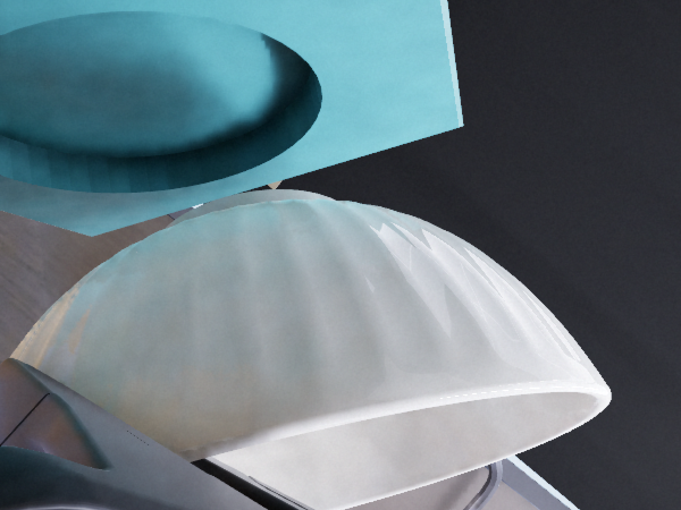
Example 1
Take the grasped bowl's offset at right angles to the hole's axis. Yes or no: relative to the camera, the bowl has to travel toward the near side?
Yes
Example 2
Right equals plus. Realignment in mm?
-20.7 mm
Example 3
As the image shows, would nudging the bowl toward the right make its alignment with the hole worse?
Yes
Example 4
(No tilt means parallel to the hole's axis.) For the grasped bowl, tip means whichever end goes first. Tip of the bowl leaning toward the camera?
No
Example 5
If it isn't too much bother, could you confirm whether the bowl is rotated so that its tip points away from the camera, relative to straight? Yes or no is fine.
Yes
